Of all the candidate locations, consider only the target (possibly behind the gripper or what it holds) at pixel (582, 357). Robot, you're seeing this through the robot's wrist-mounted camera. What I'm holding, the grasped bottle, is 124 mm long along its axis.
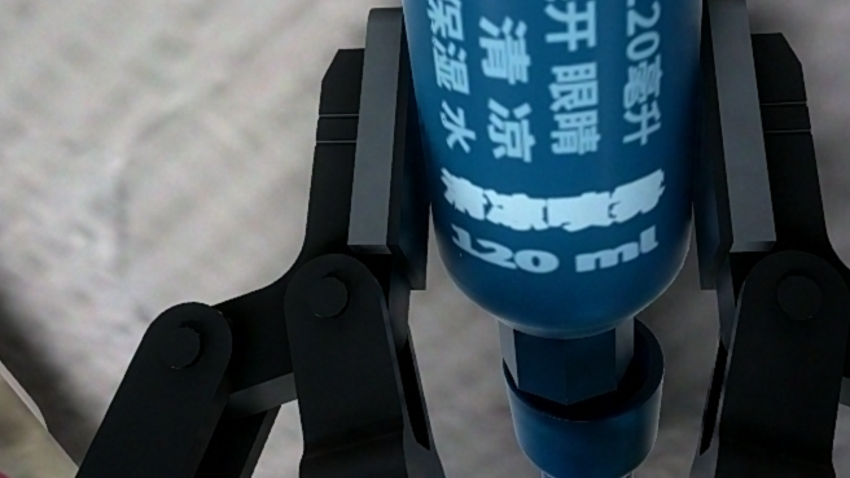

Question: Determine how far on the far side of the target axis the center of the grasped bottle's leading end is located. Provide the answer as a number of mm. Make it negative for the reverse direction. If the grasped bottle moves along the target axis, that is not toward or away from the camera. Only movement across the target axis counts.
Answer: -2.2
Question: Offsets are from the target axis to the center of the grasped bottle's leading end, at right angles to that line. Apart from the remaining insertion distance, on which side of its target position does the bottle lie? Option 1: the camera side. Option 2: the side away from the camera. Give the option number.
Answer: 1
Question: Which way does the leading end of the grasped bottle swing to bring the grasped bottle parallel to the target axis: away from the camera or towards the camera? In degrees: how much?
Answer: 0°
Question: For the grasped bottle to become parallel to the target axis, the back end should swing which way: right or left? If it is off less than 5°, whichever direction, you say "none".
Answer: none
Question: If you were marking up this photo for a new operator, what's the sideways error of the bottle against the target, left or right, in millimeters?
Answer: Left, 2.6 mm
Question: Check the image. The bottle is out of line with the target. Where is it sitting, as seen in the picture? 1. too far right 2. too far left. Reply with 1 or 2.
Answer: 2
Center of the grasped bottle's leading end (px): (567, 354)
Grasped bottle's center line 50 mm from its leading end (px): (555, 105)
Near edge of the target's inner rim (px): (585, 411)
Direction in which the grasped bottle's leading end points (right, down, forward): [0.10, 0.83, 0.54]
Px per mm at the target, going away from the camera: 4.3
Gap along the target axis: 3.0 mm
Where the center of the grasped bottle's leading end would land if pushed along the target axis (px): (567, 366)
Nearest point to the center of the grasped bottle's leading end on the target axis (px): (581, 344)
